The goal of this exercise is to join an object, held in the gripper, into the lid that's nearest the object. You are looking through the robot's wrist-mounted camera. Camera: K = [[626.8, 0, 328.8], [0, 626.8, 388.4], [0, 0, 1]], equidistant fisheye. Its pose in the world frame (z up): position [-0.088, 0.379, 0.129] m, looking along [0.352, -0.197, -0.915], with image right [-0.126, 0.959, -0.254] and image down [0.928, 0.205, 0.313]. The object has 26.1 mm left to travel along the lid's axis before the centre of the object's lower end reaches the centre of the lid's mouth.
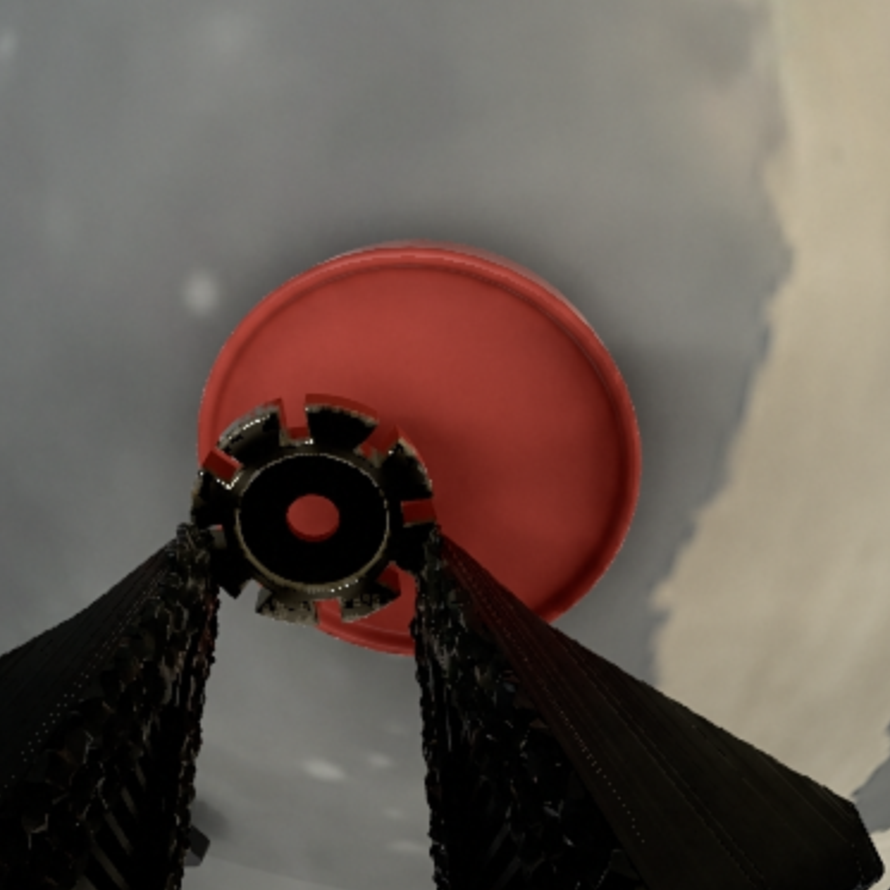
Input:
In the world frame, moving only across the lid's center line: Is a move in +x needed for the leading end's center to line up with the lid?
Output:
Yes
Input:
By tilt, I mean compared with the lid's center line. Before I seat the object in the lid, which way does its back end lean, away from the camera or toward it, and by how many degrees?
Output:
Toward the camera, by 9 degrees.
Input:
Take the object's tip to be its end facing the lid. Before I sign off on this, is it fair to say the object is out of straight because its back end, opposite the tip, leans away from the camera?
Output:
No
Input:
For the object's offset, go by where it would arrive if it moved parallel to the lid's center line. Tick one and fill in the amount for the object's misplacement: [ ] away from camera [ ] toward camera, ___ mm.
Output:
Toward camera, 3.9 mm
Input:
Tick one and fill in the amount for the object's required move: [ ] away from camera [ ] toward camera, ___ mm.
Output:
Away from camera, 3.9 mm
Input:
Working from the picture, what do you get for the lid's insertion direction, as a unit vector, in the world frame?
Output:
[0.00, 0.00, -1.00]
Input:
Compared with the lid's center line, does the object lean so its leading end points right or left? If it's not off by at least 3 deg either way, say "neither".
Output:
Left
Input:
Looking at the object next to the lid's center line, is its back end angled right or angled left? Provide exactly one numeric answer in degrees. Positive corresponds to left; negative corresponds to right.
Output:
-12
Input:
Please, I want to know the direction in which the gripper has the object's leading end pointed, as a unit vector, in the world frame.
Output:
[0.10, -0.23, -0.97]
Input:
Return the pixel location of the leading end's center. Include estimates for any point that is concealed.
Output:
(314, 505)
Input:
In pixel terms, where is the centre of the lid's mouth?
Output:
(408, 485)
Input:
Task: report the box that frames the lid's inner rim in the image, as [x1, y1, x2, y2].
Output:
[207, 266, 628, 650]
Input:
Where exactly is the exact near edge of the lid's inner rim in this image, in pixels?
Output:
(498, 282)
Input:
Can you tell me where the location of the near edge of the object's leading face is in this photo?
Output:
(353, 398)
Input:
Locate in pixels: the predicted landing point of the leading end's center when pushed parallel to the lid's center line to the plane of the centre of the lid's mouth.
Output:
(351, 441)
